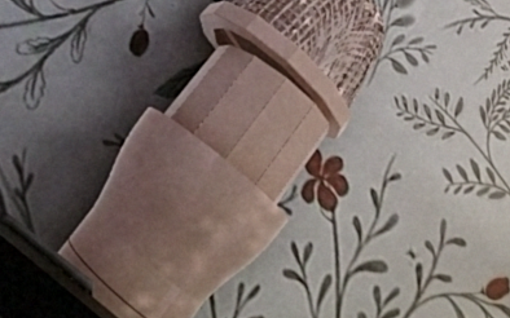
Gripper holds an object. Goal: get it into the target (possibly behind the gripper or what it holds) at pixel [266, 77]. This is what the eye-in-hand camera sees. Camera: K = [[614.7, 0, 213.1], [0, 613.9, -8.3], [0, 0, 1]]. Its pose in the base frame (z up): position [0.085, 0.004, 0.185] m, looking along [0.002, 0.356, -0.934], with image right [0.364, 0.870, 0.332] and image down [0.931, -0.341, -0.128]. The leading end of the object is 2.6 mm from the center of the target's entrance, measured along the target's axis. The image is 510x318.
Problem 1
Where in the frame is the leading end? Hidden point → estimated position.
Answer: (272, 89)

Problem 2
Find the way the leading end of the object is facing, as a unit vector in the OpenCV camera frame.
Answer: [0.62, -0.73, 0.29]

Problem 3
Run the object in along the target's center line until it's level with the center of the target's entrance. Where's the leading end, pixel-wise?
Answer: (278, 81)

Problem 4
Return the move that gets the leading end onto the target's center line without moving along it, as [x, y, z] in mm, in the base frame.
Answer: [-1.6, -0.4, -6.0]

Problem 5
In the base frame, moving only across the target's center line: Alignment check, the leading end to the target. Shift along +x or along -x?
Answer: -x

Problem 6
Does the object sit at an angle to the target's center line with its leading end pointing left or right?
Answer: Left

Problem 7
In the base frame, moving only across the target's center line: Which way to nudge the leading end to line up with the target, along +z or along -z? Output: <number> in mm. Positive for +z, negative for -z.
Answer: -6.0

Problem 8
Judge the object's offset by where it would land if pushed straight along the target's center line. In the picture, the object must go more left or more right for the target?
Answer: More left

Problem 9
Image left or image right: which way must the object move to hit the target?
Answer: Image left

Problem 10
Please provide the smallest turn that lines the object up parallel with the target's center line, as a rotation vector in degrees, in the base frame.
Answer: [1, 1, -3]

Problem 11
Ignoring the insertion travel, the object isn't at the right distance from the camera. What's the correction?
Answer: Move it farther from the camera.

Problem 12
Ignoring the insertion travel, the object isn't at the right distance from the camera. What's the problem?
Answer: It's too close to the camera.

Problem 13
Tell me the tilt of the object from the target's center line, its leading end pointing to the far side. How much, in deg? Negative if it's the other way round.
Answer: 0
